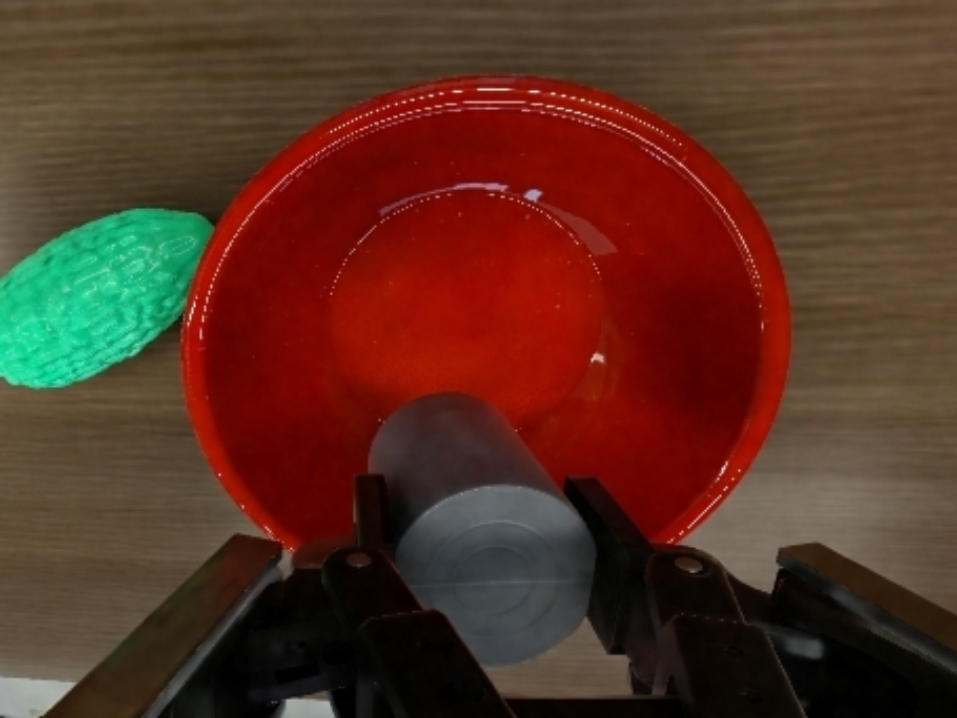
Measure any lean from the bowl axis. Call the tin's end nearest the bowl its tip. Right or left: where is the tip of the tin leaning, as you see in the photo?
left

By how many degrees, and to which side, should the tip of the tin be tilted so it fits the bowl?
9.3° to the right

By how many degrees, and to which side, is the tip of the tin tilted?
9.3° to the left

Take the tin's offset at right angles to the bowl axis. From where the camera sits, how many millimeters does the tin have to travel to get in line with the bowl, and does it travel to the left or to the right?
6 mm, to the right

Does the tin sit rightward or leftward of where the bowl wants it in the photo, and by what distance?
Leftward, 6 mm

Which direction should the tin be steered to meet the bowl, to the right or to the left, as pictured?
It should be steered to the right.

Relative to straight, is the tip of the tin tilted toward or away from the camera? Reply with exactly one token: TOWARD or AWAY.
AWAY

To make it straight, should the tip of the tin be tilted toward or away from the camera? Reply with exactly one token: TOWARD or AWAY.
TOWARD

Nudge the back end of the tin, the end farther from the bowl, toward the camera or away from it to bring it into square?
Away from it

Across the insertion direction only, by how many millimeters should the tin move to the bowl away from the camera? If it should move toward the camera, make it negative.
-16 mm
